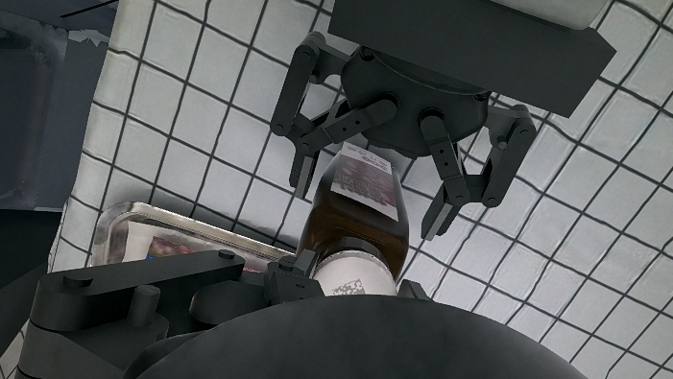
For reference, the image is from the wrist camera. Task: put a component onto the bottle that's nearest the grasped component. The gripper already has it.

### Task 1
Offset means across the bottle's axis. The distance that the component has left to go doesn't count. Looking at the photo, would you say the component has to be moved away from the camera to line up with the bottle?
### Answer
Yes
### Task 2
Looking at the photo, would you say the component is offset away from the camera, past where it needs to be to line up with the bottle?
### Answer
No
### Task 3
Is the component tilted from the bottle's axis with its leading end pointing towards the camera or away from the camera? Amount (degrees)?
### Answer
Away, 17°
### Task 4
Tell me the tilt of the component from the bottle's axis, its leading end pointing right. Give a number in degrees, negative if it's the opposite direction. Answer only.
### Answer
-3
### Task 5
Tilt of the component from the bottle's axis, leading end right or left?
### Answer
Left
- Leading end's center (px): (351, 293)
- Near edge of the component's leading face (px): (356, 250)
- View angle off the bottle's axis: 30°
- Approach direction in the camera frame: [0.07, -0.33, 0.94]
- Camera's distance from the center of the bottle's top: 20.1 cm
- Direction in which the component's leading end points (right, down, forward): [-0.01, -0.04, 1.00]
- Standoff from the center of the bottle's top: 18 mm
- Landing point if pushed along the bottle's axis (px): (354, 273)
